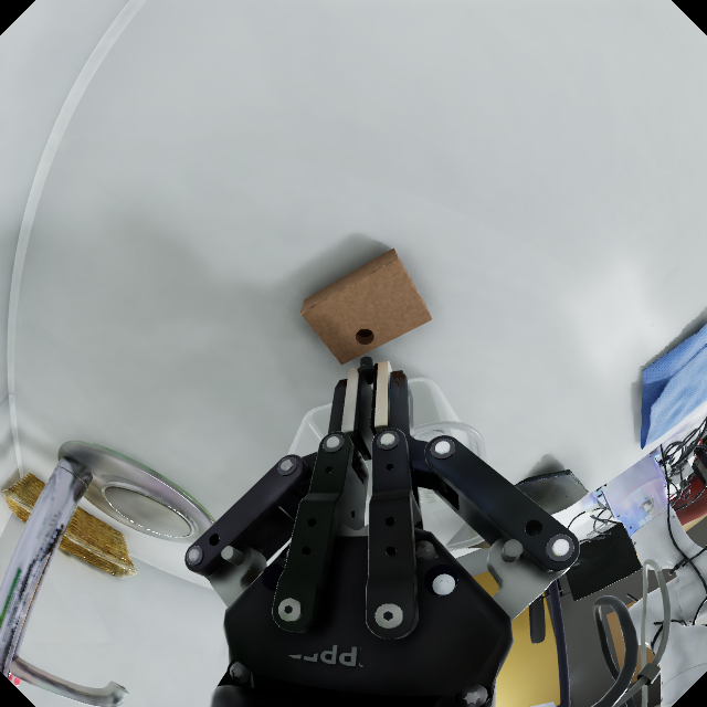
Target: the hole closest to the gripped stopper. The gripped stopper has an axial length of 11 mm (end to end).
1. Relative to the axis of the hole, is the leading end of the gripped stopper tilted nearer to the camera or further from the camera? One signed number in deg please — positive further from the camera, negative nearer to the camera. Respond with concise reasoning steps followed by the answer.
If it were straight, the gripped stopper would be seen about 36° from end-on
It's seen about 44° from end-on
Its rear end leans 44 - 36 = 8° further from the camera, so its leading end points nearer to the camera
Answer: -8
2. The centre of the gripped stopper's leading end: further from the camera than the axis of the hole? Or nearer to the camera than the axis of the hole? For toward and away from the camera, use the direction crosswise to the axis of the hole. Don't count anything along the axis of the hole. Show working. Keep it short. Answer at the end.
Leading end at [366, 359], hole at [364, 336]
Gap along the axis ≈ 11.8 mm
Pushed straight in, it lands at [365, 345]
Its miss has a component of 8.5 px further from the camera
Scale that way ≈ 1.74 px/mm
Offset = 8.5 / 1.74 = 4.9 mm
Answer: Further
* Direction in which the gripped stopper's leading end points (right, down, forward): [-0.05, -0.68, 0.74]
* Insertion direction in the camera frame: [-0.01, -0.58, 0.82]
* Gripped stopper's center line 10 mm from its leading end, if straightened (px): [366, 373]
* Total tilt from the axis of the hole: 8°
